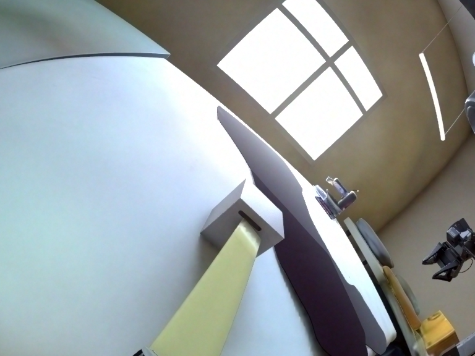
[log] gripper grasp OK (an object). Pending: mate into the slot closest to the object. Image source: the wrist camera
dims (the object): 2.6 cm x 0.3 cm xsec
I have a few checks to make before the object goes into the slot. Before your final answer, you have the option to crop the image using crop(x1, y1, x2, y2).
crop(170, 190, 310, 330)
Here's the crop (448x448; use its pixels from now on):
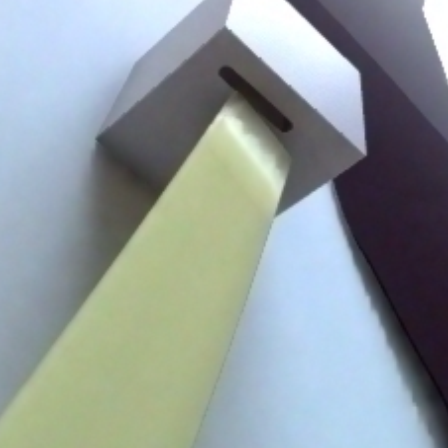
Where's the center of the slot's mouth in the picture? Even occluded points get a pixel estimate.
(256, 99)
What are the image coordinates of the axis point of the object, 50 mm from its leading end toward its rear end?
(223, 209)
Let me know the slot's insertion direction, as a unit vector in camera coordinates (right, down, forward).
[0.15, -0.34, 0.93]
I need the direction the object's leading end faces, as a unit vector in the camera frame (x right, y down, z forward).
[0.23, -0.12, 0.97]
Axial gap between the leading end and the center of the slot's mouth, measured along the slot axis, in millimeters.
4.9 mm
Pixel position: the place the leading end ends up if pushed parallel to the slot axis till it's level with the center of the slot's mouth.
(263, 118)
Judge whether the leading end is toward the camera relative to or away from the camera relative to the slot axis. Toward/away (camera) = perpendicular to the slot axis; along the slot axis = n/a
away
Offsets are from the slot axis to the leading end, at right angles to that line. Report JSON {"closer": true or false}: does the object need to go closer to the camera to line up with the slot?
{"closer": true}
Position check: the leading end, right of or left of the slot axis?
right
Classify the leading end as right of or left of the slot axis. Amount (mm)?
right, 2.9 mm
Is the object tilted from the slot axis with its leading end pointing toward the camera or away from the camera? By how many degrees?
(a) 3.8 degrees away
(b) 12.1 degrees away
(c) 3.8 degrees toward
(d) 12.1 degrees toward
b
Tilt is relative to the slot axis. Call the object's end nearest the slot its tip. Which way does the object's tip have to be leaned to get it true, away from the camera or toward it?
Toward
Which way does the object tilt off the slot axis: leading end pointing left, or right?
right
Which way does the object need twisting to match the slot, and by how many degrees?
Counterclockwise, 5.2°
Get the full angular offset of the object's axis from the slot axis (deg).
13.6 degrees
